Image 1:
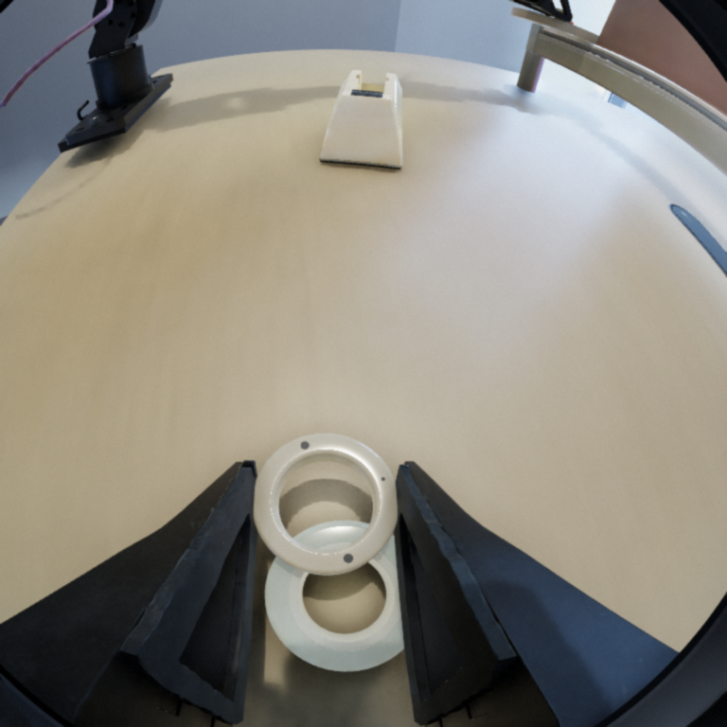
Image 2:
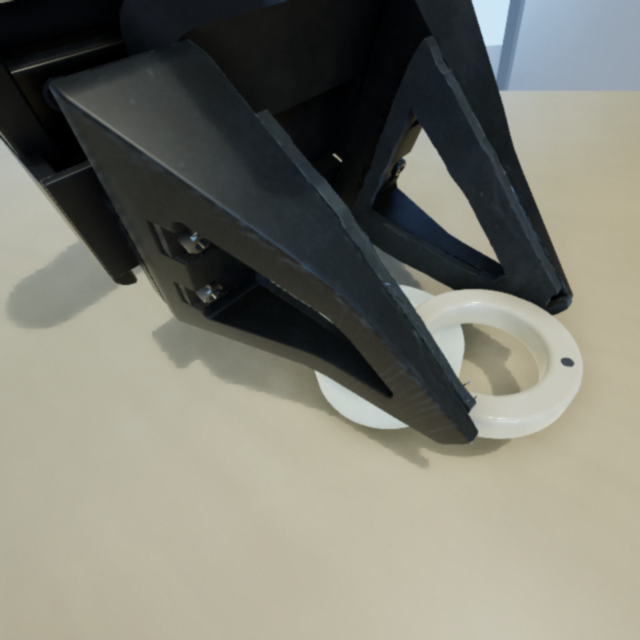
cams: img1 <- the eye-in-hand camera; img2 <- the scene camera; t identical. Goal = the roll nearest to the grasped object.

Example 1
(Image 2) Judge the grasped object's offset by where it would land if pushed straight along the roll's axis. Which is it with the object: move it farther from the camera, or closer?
Move it farther from the camera, 8 mm.
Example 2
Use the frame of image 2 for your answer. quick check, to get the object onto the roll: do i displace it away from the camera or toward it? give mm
away from the camera, 8 mm
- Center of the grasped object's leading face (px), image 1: (325, 506)
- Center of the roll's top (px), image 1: (346, 596)
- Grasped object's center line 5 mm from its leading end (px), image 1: (325, 502)
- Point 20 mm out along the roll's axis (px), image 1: (349, 600)
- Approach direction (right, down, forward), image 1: [-0.08, 0.55, 0.83]
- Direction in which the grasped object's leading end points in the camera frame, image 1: [-0.07, 0.56, 0.82]
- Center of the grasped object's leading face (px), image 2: (477, 364)
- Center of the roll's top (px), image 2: (382, 332)
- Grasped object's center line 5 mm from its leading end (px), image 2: (481, 352)
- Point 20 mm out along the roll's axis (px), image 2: (380, 278)
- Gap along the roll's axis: 1 mm
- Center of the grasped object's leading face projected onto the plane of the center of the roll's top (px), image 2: (477, 366)
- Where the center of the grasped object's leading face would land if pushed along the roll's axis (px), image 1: (325, 507)
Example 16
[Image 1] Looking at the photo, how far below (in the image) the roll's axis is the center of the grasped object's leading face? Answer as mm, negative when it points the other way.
-25
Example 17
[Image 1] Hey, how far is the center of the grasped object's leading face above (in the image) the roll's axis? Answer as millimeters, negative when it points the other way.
+25
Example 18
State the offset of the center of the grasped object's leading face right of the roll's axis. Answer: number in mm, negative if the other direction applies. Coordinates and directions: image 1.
-6
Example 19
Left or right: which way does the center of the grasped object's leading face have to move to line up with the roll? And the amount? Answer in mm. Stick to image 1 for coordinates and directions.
Right, 6 mm
